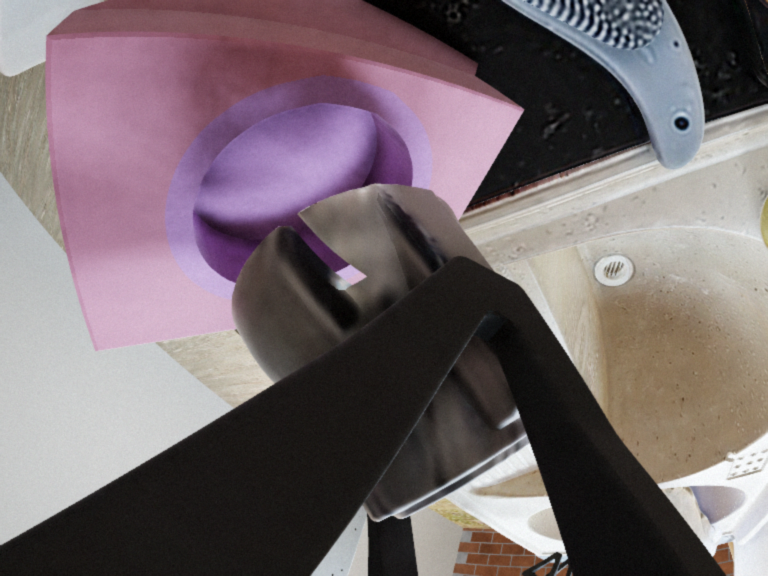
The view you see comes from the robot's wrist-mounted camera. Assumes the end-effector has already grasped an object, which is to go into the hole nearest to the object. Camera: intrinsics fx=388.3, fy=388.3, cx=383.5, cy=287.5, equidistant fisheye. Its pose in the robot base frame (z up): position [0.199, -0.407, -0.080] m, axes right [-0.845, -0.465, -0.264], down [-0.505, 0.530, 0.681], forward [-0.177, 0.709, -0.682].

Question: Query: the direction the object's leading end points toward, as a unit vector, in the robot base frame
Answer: [0.66, 0.19, -0.72]

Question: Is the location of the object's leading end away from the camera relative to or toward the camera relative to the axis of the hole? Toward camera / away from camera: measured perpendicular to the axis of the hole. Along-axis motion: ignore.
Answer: Away

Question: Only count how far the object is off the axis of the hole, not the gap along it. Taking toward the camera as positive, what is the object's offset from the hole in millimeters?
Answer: -4.4 mm

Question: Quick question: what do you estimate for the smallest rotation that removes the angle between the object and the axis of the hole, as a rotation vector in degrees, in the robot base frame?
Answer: [0, -1, 0]

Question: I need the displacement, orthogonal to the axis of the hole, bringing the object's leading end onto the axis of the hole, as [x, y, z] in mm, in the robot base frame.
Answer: [2.6, -3.3, 1.6]
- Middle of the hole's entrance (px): (311,209)
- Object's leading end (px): (353,280)
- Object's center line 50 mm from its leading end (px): (454,451)
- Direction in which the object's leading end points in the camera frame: [-0.46, -0.73, 0.51]
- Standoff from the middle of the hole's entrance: 26.1 mm
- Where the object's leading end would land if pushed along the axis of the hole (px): (317,218)
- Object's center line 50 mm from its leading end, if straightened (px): (455,450)
